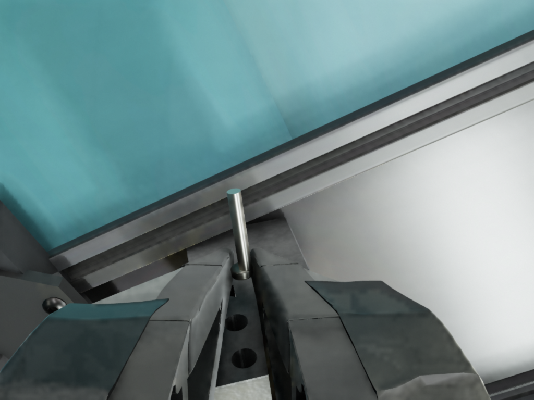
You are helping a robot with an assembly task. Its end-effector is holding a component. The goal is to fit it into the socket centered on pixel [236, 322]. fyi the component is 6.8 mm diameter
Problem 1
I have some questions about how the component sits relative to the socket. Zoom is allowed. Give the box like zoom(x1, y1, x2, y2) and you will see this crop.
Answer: zoom(160, 180, 340, 360)
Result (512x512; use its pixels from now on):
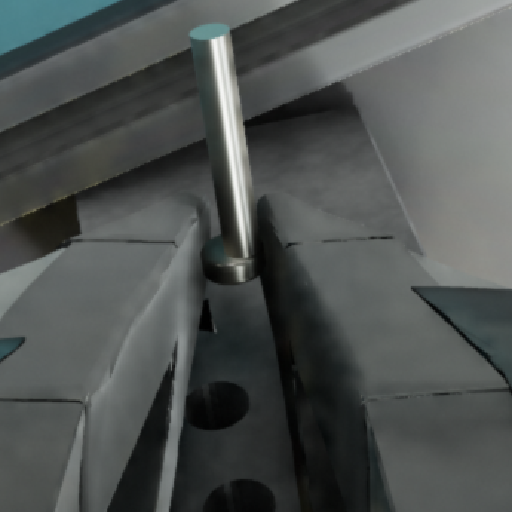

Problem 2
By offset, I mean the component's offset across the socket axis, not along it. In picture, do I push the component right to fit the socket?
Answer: No

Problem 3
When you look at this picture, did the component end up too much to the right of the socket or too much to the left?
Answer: right

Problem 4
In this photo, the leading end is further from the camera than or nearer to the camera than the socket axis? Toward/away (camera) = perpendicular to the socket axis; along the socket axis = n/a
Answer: Further

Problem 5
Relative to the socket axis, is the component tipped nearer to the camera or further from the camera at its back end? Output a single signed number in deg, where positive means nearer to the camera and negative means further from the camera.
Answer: -7

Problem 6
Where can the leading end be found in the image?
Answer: (235, 270)

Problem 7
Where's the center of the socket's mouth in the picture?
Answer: (216, 405)

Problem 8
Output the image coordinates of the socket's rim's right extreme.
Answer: (249, 399)

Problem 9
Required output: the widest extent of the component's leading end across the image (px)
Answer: 63 px

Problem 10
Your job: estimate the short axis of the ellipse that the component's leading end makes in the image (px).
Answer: 33 px

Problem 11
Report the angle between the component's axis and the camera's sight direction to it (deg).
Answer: 58 degrees

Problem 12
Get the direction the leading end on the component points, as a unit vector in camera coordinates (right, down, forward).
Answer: [0.11, 0.91, 0.40]

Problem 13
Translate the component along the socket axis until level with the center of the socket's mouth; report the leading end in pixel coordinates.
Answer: (250, 368)

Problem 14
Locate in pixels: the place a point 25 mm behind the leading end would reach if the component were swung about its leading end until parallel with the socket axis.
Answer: (204, 73)

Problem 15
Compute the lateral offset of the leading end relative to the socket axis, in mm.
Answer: 6.5 mm
